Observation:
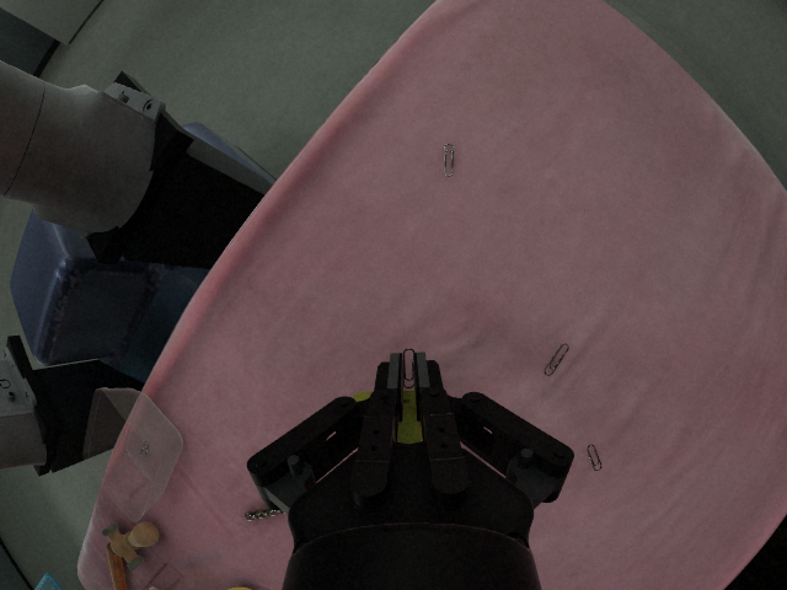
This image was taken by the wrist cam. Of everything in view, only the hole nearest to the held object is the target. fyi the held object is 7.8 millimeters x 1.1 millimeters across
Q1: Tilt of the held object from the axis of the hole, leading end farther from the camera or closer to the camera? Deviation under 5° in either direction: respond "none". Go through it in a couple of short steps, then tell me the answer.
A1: Leading end at x=409, y=388
20 mm back along its center line: x=408, y=360
If it were straight, that would be at x=405, y=361
The difference has a component of 0.0 px closer to the camera
At about 0.91 px/mm, that's 0.0 / 0.91 = 0.0 mm
Its back end leans asin(0.0 / 20) = 0° that way
So: none
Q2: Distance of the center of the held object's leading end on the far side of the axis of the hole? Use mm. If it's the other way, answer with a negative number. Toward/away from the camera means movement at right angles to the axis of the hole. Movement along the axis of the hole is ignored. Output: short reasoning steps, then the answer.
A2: Leading end at x=409, y=388, hole at x=401, y=401
Gap along the axis ≈ 2.3 mm
Pushed straight in, it lands at x=409, y=391
Its miss has a component of 8.8 px farther from the camera
Scale that way ≈ 1.01 px/mm
Offset = 8.8 / 1.01 = 8.7 mm
So: 8.7
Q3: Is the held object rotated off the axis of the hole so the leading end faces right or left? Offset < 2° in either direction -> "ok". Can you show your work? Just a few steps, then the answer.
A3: Leading end at x=409, y=388
20 mm back along its center line: x=408, y=360
If it were straight, that would be at x=405, y=361
The difference has a component of 2.7 px right
At about 1.72 px/mm, that's 2.7 / 1.72 = 1.6 mm
Its back end leans asin(1.6 / 20) = 5° that way, so its leading end points left
So: Left
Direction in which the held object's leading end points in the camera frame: [0.05, 0.93, 0.36]
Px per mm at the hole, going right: 1.7
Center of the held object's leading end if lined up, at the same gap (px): x=401, y=398
